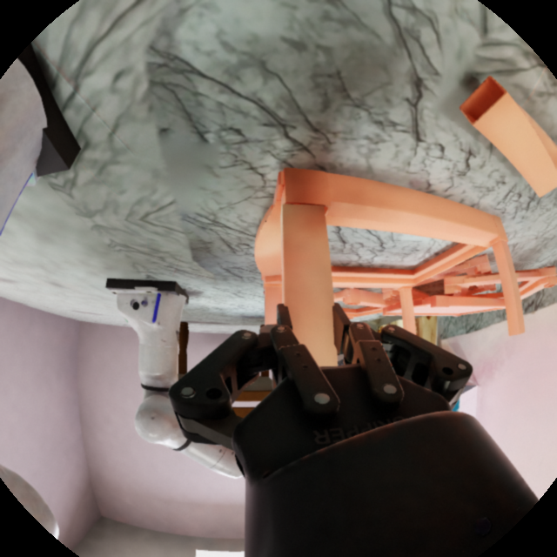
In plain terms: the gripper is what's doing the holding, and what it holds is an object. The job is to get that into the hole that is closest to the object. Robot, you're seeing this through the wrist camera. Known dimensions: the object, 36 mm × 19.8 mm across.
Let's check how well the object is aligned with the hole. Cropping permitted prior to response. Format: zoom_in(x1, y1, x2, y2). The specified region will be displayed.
zoom_in(210, 140, 450, 380)
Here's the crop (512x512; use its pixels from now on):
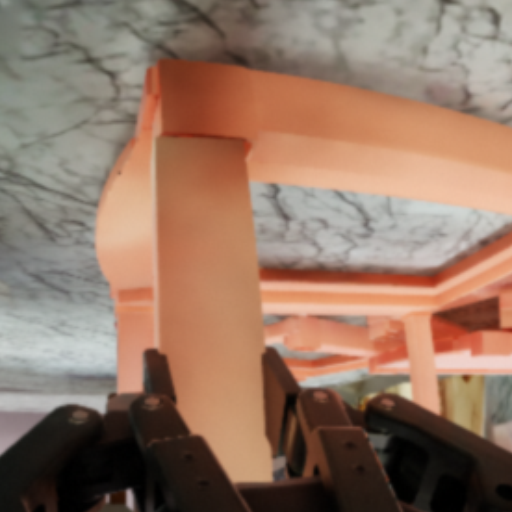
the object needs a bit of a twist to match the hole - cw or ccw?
cw
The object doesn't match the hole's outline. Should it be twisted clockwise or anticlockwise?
clockwise
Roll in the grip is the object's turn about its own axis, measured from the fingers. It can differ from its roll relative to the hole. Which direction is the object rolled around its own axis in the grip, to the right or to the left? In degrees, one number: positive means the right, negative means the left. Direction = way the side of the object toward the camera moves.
0
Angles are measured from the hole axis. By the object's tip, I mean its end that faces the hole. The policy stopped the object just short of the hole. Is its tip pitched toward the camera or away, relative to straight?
Its tip is pitched away from the camera.
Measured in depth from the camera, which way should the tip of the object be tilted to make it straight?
Toward the camera
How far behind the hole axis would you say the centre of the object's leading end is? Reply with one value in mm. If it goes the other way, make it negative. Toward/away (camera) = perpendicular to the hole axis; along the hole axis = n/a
-1.7
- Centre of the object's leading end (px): (196, 151)
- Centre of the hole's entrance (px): (205, 151)
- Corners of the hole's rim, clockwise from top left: (164, 134), (255, 141), (241, 167), (157, 161)
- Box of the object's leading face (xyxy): [150, 136, 244, 166]
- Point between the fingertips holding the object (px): (207, 372)
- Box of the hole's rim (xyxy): [157, 134, 255, 167]
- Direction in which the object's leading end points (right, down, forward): [-0.01, -0.95, 0.32]
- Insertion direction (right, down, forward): [-0.01, -0.96, 0.29]
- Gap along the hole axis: 1.0 mm
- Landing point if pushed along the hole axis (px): (196, 149)
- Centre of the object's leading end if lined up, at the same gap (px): (205, 153)
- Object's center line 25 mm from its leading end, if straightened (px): (199, 206)
